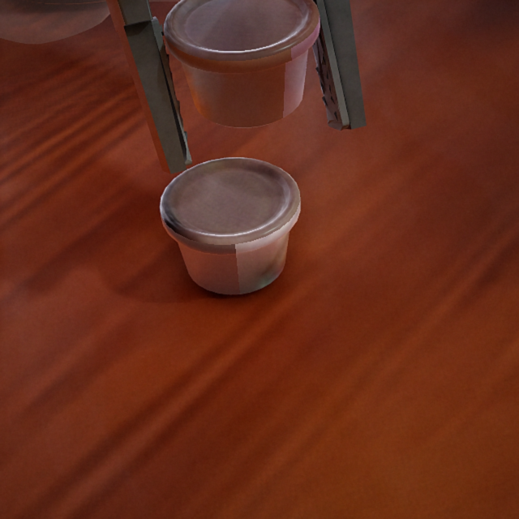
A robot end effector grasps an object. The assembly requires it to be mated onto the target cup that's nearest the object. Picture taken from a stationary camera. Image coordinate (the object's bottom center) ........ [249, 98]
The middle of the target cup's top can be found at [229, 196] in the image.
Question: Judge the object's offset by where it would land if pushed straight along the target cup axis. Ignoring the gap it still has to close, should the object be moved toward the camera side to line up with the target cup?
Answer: Yes

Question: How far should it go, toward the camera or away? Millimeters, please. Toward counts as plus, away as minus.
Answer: +4 mm

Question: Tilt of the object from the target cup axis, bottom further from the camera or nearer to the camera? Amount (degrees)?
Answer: further, 1°
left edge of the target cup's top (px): [158, 203]
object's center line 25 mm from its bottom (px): [241, 18]
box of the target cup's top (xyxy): [159, 155, 299, 242]
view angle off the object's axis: 57°
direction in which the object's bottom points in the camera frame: [0.08, 0.75, 0.66]
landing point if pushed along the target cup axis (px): [256, 186]
